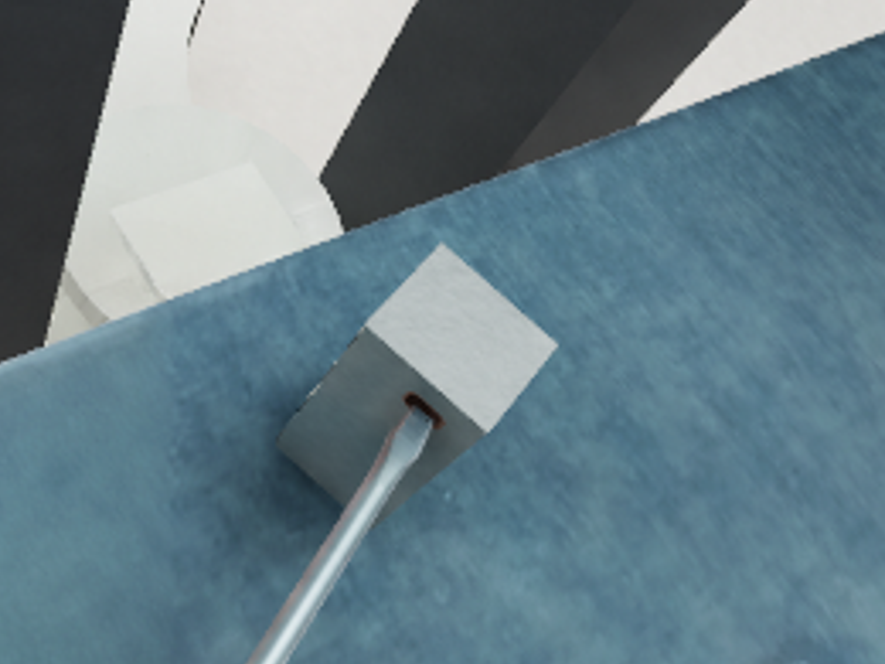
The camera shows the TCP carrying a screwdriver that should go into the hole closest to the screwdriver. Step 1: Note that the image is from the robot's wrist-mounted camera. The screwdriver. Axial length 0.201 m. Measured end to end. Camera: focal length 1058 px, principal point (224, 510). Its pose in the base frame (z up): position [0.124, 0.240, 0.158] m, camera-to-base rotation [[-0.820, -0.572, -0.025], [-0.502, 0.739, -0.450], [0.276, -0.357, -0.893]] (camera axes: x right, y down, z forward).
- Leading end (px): (423, 414)
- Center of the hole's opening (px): (423, 410)
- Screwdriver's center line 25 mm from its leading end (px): (378, 487)
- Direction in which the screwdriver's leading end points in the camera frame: [0.48, -0.66, 0.57]

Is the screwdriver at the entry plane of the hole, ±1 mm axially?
Yes
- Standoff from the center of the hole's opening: 1 mm
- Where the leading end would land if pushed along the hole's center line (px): (424, 412)

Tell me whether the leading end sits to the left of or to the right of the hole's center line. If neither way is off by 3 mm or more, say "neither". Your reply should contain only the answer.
neither

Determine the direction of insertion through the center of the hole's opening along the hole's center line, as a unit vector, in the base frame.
[-0.13, -0.99, 0.00]

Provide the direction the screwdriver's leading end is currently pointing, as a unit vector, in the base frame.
[-0.03, -0.99, -0.14]

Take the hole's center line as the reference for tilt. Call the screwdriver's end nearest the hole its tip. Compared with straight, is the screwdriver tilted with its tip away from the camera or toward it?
It's tilted with its tip away from the camera.

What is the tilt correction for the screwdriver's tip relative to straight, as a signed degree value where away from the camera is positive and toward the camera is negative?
-8°

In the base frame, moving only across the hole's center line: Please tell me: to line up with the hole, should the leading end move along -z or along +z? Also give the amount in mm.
0 mm

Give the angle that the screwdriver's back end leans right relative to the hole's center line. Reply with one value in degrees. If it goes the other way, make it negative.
6

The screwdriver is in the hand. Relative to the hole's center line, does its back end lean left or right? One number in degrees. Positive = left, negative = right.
-6
